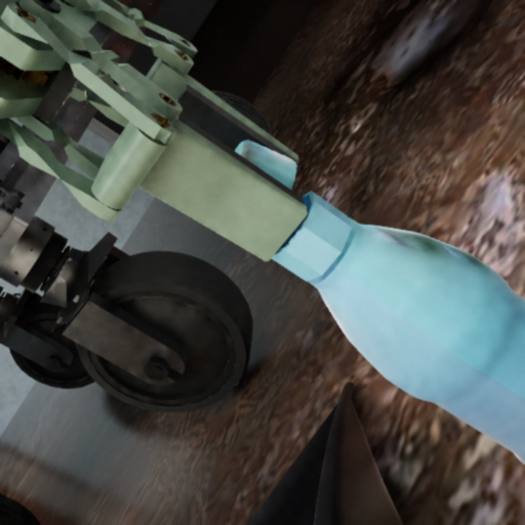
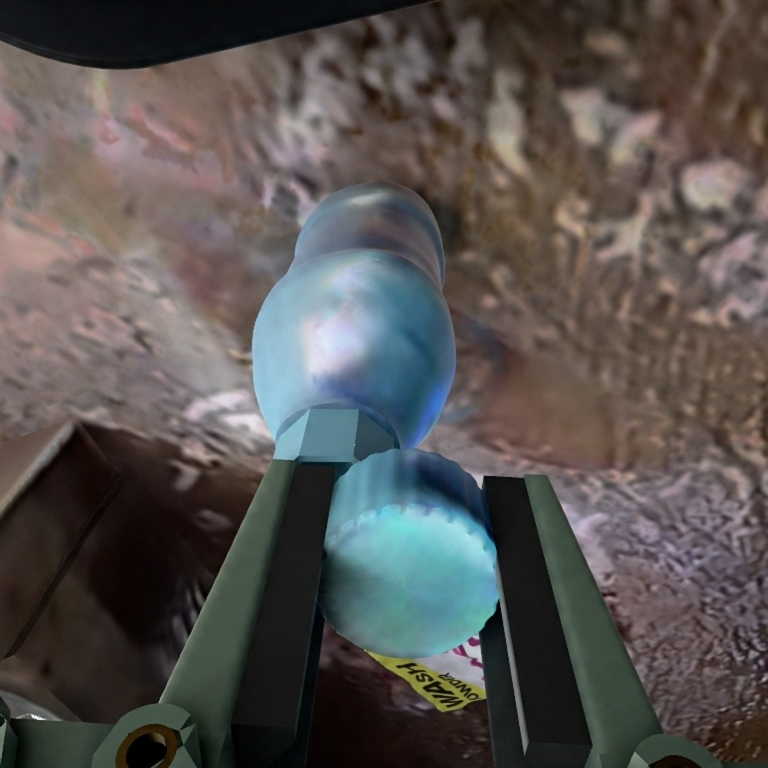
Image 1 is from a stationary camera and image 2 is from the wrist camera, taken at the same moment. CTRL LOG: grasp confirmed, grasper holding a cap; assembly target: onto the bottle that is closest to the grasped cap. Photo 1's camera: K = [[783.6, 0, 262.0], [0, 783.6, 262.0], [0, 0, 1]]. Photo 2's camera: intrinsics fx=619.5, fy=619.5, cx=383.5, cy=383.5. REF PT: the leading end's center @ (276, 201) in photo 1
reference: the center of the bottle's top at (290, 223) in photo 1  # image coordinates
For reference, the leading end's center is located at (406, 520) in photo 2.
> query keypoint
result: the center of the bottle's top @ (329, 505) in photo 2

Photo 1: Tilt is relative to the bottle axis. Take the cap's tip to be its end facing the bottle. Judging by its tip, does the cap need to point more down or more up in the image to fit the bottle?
down

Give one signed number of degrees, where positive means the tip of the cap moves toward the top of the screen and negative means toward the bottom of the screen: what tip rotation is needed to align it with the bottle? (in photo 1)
-9.1

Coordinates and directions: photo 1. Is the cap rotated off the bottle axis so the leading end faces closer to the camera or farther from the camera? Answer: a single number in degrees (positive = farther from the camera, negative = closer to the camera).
-3.2

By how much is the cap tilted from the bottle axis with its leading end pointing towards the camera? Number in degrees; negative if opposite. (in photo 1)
3.2

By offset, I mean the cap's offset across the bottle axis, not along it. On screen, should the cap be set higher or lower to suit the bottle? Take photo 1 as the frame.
lower

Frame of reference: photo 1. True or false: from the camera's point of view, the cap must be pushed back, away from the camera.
False

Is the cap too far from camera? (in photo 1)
Yes

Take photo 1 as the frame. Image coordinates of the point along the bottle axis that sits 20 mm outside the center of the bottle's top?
(242, 191)

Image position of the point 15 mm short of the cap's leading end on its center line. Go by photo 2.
(407, 571)

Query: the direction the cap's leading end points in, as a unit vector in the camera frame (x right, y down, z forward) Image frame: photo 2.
[0.02, -0.36, 0.93]

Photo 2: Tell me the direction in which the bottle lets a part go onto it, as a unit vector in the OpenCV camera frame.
[0.03, -0.51, 0.86]

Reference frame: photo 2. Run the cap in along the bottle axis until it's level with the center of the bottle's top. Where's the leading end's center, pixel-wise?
(406, 505)

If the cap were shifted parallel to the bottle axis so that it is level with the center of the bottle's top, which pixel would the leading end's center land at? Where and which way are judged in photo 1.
(286, 208)

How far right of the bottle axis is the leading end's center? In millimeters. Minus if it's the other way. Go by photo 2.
15

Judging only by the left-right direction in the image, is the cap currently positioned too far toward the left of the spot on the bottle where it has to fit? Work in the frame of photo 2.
No
